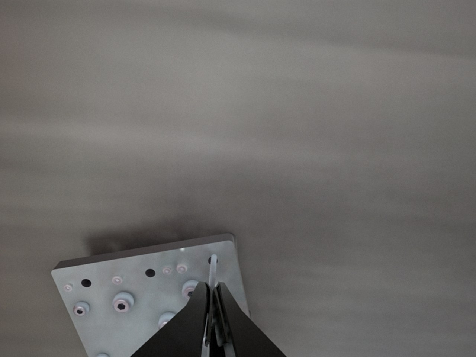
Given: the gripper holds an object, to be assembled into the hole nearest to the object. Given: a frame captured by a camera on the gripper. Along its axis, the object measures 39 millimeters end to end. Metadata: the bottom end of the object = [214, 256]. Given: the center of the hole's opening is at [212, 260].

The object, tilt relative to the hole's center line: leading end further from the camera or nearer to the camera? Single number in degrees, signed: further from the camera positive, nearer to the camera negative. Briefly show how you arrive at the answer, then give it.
Leading end at [214, 256]
20 mm back along its center line: [212, 277]
If it were straight, that would be at [213, 276]
The difference has a component of 0.3 px further from the camera
At about 1.53 px/mm, that's 0.3 / 1.53 = 0.2 mm
Its back end leans asin(0.2 / 20) = 1° that way, so its leading end points nearer to the camera
Final answer: -1

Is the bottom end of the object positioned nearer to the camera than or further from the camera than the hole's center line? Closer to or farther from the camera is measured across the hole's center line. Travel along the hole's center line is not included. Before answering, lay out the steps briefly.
Leading end at [214, 256], hole at [212, 260]
Gap along the axis ≈ 2.3 mm
Pushed straight in, it lands at [214, 254]
Its miss has a component of 6.8 px nearer to the camera
Scale that way ≈ 1.4 px/mm
Offset = 6.8 / 1.4 = 4.9 mm
Final answer: nearer

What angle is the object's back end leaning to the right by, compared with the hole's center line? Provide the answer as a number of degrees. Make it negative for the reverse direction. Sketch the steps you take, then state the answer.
Leading end at [214, 256]
20 mm back along its center line: [212, 277]
If it were straight, that would be at [213, 276]
The difference has a component of 0.5 px to the left
At about 1.83 px/mm, that's 0.5 / 1.83 = 0.3 mm
Its back end leans asin(0.3 / 20) = 1° that way, so its leading end points to the right
Final answer: -1

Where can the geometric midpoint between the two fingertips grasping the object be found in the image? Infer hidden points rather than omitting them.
[211, 295]

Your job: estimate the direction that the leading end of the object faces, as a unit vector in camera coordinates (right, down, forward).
[-0.03, -0.35, 0.94]

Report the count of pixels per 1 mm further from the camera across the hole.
1.4

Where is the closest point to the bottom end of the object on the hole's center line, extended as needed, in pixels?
[212, 263]
